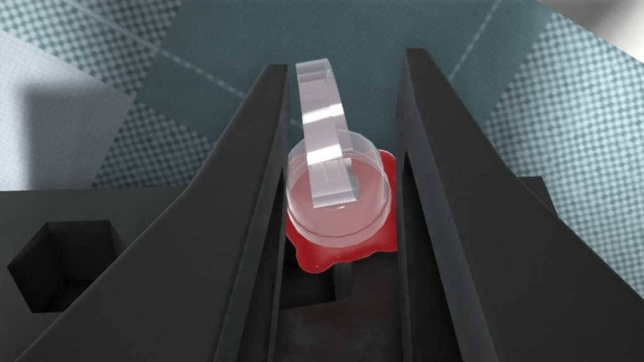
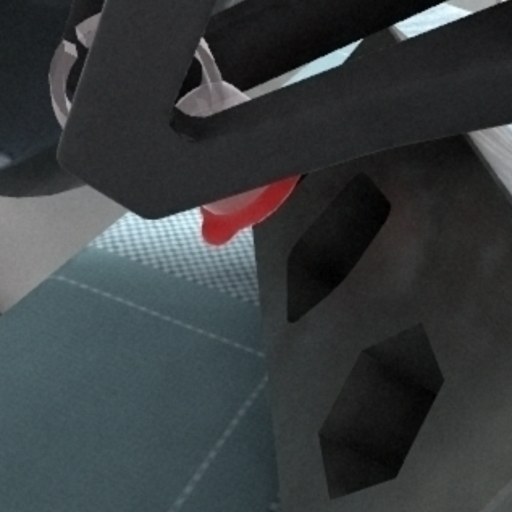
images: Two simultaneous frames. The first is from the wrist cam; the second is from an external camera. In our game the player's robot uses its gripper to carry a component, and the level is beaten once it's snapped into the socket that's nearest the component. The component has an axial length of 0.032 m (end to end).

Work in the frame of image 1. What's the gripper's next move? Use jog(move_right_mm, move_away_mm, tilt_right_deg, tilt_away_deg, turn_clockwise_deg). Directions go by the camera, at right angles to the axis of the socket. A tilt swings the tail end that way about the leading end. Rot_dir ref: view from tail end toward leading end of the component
jog(-7.7, -1.6, 12, 10, 0)
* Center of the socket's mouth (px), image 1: [290, 254]
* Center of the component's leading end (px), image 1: [342, 211]
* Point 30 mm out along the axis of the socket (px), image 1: [303, 137]
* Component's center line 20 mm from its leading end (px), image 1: [327, 141]
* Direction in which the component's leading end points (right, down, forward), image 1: [0.14, 0.53, 0.84]
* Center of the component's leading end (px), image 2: [260, 174]
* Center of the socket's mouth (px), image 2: [332, 243]
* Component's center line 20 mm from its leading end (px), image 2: [151, 96]
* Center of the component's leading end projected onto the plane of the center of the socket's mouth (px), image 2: [326, 217]
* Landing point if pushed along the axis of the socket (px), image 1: [334, 253]
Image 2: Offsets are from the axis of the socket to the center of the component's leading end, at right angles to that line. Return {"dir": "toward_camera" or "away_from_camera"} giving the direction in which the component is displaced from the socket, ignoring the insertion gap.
{"dir": "away_from_camera"}
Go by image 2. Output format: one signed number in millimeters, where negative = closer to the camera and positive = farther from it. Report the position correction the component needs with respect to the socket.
-7.4
